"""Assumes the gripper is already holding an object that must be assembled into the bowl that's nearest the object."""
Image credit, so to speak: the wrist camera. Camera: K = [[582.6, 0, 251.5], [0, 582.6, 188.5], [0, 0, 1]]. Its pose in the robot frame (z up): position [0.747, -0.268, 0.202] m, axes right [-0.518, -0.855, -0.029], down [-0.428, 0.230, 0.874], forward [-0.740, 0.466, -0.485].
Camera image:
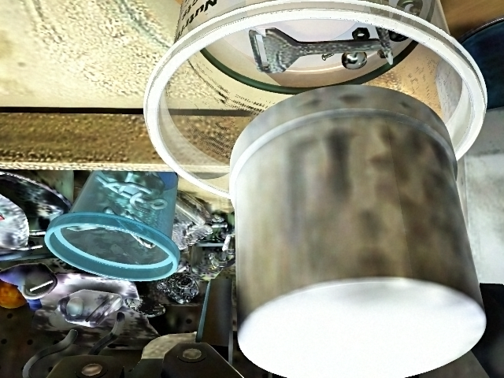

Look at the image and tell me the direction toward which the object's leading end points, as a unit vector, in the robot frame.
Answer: [-0.12, 0.11, -0.99]
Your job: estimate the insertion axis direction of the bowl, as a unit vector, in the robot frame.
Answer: [0.00, 0.00, -1.00]
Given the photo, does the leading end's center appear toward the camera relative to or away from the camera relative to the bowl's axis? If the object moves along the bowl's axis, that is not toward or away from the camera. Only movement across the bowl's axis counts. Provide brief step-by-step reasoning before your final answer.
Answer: Leading end at [338, 167], bowl at [308, 133]
Gap along the axis ≈ 17.5 mm
Pushed straight in, it lands at [336, 123]
Its miss has a component of 9.2 px toward the camera
Scale that way ≈ 1.68 px/mm
Offset = 9.2 / 1.68 = 5.5 mm
Answer: Toward
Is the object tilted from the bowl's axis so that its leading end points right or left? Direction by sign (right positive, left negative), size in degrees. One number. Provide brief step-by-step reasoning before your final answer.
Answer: Leading end at [338, 167]
50 mm back along its center line: [356, 309]
If it were straight, that would be at [346, 319]
The difference has a component of 9.9 px right
At about 3.68 px/mm, that's 9.9 / 3.68 = 2.7 mm
Its back end leans asin(2.7 / 50) = 3° that way, so its leading end points left
Answer: -3
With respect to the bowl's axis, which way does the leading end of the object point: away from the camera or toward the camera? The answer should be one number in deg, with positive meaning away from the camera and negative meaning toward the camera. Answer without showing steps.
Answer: 9
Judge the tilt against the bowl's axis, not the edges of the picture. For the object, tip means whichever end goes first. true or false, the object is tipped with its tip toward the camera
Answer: false
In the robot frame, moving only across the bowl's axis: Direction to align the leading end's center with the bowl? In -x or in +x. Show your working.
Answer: Move right ≈ -9.6 mm, along [-0.41, -0.91, 0.00]
Move away from the camera ≈ 5.5 mm, along [-0.91, 0.41, 0.00]
x: -9.6 × -0.41 + 5.5 × -0.91 = -1.1 mm
Answer: -x
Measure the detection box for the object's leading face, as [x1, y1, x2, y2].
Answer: [229, 84, 451, 229]
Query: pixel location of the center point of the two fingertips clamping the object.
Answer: [348, 302]
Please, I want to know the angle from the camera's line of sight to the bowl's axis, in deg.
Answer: 56°
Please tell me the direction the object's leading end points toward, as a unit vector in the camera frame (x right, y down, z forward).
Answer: [-0.01, -0.78, 0.62]
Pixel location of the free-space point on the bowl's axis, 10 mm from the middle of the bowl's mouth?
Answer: [309, 158]
